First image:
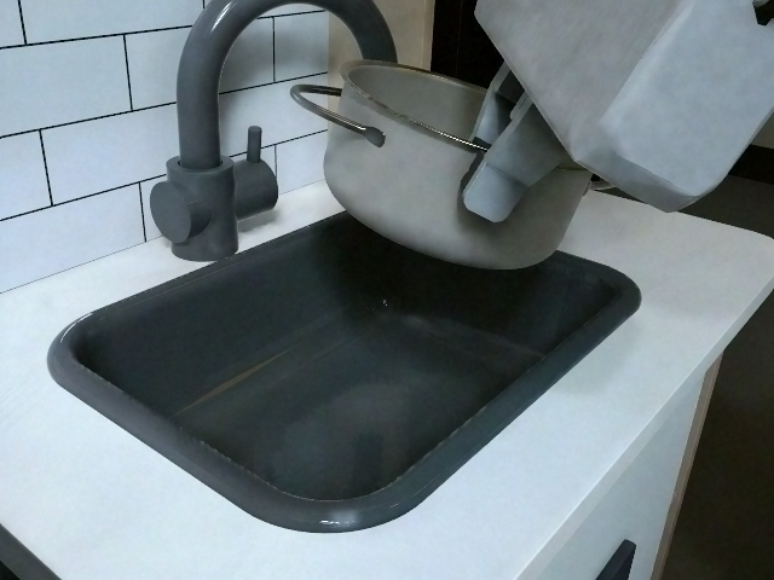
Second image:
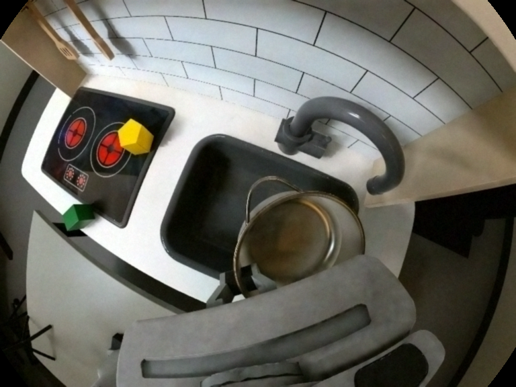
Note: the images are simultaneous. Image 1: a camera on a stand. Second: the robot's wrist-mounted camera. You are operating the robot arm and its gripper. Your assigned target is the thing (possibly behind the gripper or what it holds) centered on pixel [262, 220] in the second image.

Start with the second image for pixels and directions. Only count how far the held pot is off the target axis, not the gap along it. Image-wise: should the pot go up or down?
Up
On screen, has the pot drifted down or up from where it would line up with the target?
Down
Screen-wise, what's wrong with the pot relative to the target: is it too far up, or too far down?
It's too far down on the screen.
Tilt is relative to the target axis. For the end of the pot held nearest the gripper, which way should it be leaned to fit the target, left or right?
left
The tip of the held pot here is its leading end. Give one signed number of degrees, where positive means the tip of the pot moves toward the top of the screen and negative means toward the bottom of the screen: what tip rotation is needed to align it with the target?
-14
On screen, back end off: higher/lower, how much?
Lower, 14°
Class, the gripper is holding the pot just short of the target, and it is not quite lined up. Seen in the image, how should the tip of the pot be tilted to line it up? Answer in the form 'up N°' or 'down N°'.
down 14°
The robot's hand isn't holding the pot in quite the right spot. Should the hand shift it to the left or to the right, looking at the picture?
It should shift it to the left.
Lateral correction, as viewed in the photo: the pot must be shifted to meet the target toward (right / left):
Left
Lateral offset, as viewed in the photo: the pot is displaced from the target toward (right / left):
Right
